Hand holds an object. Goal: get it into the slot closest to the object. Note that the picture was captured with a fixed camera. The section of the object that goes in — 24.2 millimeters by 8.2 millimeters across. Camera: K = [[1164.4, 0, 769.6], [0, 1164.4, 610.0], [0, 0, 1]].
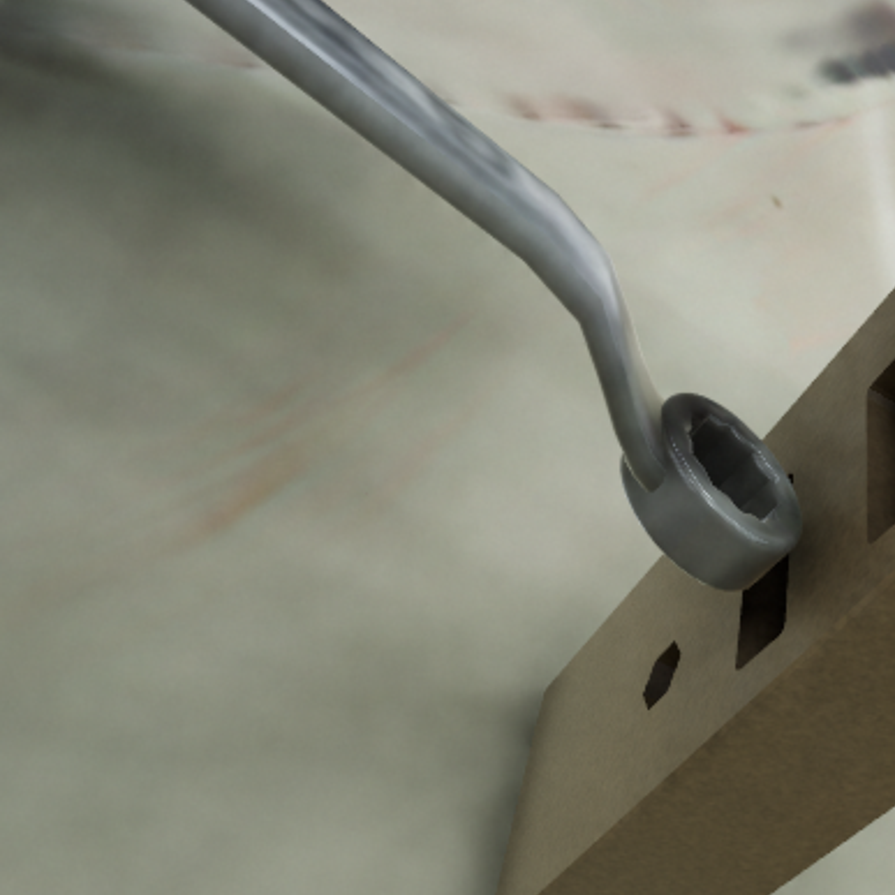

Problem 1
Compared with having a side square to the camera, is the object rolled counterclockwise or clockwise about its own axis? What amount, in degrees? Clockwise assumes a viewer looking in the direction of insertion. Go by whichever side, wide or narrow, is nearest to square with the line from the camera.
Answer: Clockwise, 24 degrees
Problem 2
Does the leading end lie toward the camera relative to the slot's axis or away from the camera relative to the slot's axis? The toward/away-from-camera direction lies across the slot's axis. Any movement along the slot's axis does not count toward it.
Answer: Toward
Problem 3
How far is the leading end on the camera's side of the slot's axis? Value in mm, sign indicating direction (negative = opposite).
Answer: +2.3
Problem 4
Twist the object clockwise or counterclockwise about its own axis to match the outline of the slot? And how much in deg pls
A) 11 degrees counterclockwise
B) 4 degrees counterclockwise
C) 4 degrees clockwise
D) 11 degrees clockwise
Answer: D
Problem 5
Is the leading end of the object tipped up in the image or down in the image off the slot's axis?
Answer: Down
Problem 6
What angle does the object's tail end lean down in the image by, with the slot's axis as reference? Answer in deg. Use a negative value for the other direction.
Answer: -7
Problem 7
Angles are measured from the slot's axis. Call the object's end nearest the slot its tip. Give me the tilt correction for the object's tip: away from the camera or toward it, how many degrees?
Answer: Toward the camera, 4°
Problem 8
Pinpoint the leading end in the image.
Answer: [780, 539]
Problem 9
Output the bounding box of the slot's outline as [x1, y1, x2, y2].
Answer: [734, 468, 794, 677]
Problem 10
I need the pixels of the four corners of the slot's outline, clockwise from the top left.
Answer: [794, 468], [785, 629], [734, 677], [749, 517]
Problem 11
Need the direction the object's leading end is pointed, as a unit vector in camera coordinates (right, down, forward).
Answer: [0.74, 0.50, 0.45]
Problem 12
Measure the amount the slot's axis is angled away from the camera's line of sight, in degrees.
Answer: 69 degrees
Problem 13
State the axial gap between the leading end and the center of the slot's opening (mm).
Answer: 0.9 mm
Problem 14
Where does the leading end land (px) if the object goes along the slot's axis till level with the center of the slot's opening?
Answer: [787, 542]
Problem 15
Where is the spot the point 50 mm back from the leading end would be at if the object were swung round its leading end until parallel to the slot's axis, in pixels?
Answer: [336, 302]
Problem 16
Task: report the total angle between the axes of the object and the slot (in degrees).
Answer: 8 degrees
